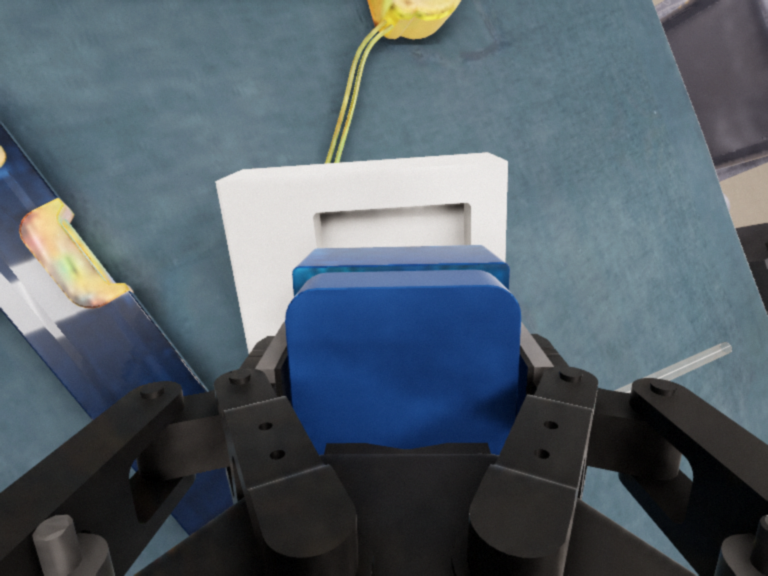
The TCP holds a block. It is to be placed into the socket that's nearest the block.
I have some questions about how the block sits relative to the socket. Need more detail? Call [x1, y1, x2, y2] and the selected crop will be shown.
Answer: [230, 160, 590, 520]
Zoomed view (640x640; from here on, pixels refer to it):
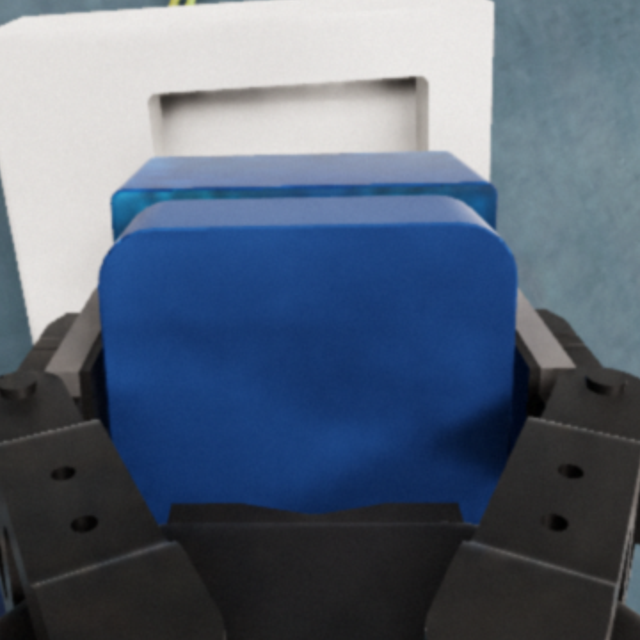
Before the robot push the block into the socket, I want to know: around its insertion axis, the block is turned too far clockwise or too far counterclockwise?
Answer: Too far clockwise
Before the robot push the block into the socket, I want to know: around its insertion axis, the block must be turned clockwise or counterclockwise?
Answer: Counterclockwise
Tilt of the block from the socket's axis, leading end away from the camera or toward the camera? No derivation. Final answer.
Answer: Away
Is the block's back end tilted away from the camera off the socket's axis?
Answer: No
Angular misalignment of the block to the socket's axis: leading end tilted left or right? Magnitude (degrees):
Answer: 0 degrees
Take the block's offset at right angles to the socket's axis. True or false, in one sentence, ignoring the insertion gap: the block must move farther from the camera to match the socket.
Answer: False, it must not move farther from the camera.
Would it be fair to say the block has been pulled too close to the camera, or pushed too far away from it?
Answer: pushed
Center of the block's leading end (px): [302, 302]
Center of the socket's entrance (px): [295, 217]
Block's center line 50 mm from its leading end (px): [308, 408]
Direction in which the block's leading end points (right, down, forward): [0.02, -0.23, 0.97]
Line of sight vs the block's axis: 19 degrees
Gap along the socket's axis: 28.1 mm
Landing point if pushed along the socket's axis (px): [298, 250]
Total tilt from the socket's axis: 7 degrees
